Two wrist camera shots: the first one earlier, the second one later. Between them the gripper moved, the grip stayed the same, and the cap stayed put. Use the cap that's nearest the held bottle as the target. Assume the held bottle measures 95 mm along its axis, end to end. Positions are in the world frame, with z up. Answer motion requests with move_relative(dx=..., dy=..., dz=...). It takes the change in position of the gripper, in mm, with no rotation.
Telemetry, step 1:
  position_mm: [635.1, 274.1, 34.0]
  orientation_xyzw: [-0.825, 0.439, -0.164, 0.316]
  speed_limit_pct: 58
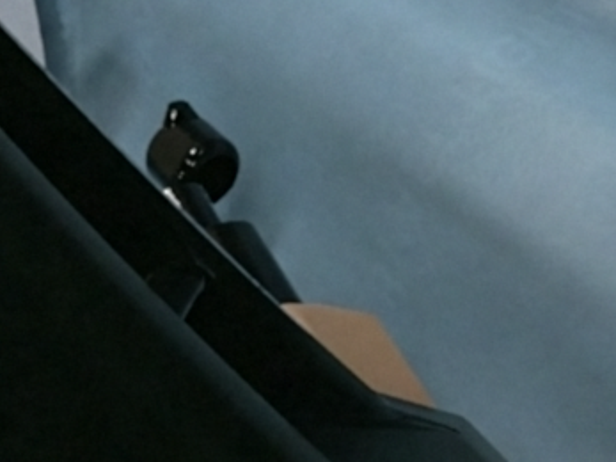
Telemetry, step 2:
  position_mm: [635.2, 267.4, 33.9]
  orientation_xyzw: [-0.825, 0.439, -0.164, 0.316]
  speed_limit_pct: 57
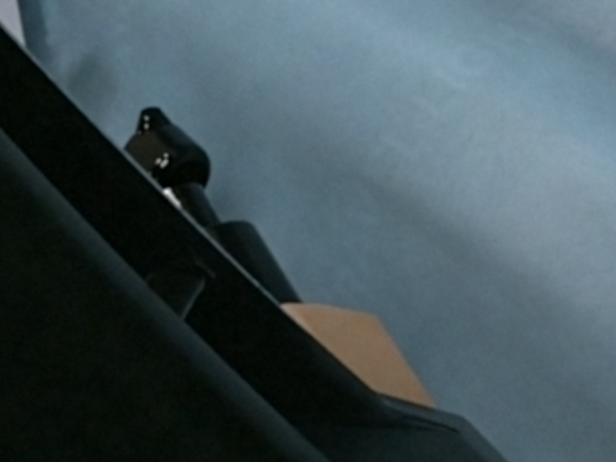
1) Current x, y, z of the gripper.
[635.2, 267.4, 33.9]
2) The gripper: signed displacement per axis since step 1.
[0.1, -6.7, -0.1]
